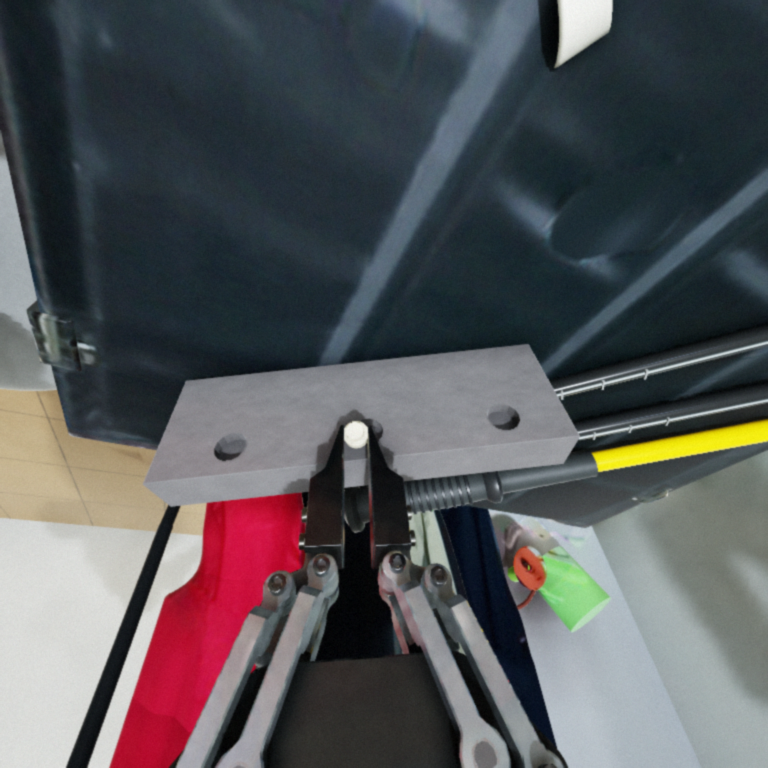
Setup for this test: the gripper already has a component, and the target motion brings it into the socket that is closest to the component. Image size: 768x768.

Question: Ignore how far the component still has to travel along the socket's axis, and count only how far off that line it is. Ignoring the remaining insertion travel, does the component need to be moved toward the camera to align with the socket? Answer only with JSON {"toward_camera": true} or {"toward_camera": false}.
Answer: {"toward_camera": false}

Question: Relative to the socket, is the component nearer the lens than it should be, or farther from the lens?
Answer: Nearer

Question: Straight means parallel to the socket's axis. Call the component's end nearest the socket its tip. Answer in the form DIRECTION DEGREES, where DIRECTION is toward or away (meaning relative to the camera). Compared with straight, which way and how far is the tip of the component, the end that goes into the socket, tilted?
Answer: away 19

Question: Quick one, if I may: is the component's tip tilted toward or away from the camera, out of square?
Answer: Away

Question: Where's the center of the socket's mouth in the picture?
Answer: (367, 431)

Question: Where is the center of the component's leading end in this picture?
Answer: (357, 436)

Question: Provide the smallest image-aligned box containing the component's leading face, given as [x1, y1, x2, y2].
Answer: [344, 424, 369, 448]

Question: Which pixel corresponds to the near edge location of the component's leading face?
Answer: (359, 448)

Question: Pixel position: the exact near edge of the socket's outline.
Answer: (370, 445)

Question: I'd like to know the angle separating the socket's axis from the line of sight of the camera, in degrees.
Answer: 35

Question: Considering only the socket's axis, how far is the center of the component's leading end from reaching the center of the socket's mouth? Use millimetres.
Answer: 4 mm

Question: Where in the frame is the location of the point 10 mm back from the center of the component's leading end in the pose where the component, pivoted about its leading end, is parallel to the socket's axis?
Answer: (354, 424)

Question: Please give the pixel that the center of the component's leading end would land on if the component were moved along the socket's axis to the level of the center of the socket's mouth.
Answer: (358, 441)

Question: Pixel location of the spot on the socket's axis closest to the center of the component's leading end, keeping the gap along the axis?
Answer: (366, 426)
